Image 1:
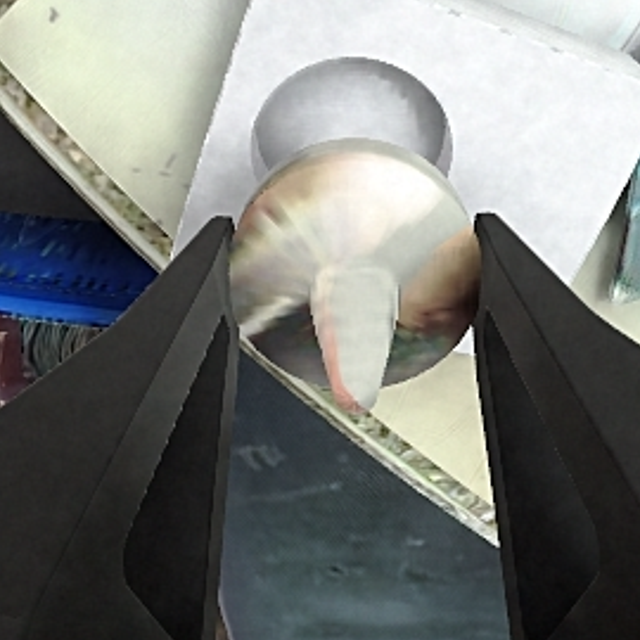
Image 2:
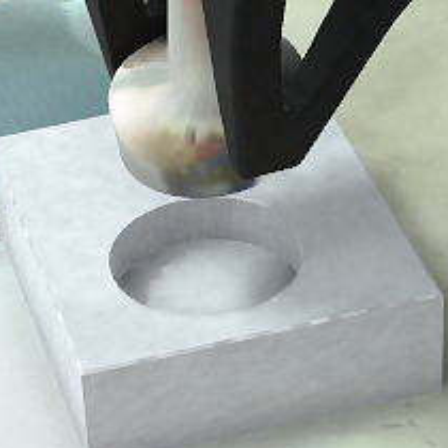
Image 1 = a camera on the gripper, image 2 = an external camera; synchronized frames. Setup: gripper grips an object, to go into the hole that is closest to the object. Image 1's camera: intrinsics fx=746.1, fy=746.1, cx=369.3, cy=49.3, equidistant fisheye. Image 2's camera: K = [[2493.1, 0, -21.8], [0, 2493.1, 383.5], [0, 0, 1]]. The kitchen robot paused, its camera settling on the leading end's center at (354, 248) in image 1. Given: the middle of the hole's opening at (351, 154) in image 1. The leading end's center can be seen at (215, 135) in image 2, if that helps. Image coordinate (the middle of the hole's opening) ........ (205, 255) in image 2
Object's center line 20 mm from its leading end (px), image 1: (354, 308)
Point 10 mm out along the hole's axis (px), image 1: (352, 178)
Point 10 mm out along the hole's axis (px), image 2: (203, 214)
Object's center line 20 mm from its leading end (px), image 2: (199, 54)
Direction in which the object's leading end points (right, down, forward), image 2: [0.22, 0.68, 0.70]
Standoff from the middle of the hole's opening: 27.0 mm
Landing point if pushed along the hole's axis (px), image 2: (221, 247)
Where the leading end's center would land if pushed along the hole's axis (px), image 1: (351, 172)
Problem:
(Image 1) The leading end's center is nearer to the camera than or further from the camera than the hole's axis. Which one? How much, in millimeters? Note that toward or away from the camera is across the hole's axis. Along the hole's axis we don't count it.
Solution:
Further, 3.9 mm
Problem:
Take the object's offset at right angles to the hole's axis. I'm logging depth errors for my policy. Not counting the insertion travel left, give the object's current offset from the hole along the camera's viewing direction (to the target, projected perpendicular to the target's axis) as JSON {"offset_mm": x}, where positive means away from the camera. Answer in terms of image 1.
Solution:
{"offset_mm": 3.9}
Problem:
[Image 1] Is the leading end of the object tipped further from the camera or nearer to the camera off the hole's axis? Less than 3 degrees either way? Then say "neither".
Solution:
Further
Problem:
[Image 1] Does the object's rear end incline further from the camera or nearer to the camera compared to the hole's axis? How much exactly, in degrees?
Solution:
Nearer, 8 degrees
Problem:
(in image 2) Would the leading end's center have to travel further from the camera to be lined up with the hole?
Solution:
No
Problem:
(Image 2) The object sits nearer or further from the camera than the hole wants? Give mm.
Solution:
Further, 2.3 mm.
